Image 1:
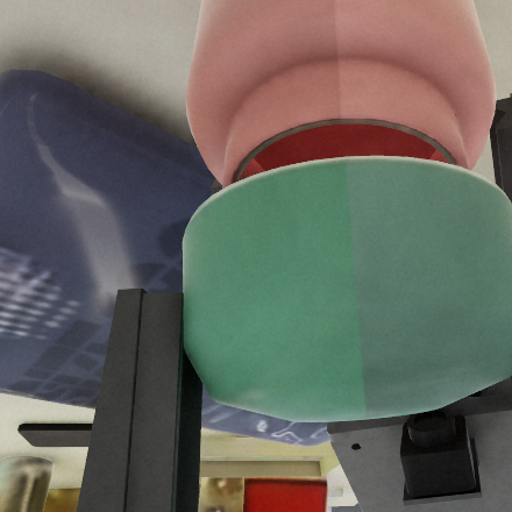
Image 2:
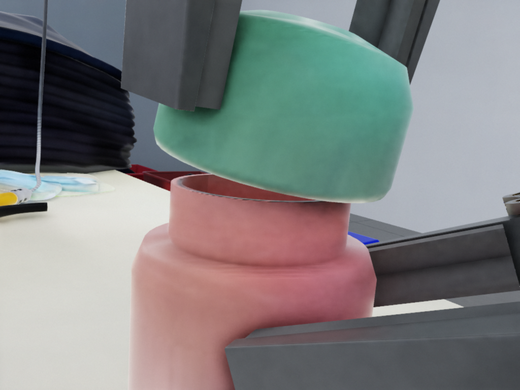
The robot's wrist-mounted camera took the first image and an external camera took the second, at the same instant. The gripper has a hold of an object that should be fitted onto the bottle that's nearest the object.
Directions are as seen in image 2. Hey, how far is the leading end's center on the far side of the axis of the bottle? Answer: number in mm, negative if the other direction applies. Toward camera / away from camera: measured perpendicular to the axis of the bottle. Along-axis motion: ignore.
-1.4
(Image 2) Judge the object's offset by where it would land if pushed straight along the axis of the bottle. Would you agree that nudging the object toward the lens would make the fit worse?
Yes
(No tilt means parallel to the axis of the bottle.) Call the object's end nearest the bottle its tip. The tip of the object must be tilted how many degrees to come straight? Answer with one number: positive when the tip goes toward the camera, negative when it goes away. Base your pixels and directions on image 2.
+6°
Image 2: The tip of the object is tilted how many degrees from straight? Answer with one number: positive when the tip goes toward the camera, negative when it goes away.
-6°
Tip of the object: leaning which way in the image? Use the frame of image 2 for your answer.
Left
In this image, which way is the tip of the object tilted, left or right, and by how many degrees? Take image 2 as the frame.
Left, 10 degrees
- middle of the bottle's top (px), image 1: (347, 200)
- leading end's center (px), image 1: (352, 235)
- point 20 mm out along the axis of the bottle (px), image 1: (351, 274)
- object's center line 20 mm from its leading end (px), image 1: (358, 319)
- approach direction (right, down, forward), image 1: [-0.06, -0.85, 0.53]
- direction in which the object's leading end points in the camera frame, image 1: [-0.08, -0.93, 0.35]
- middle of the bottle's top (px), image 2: (262, 185)
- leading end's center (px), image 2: (272, 161)
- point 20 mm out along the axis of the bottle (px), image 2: (267, 121)
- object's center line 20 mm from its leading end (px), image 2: (289, 96)
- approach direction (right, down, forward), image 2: [-0.08, 0.98, 0.16]
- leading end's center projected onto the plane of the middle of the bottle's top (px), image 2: (270, 186)
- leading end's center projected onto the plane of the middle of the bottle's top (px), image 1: (350, 208)
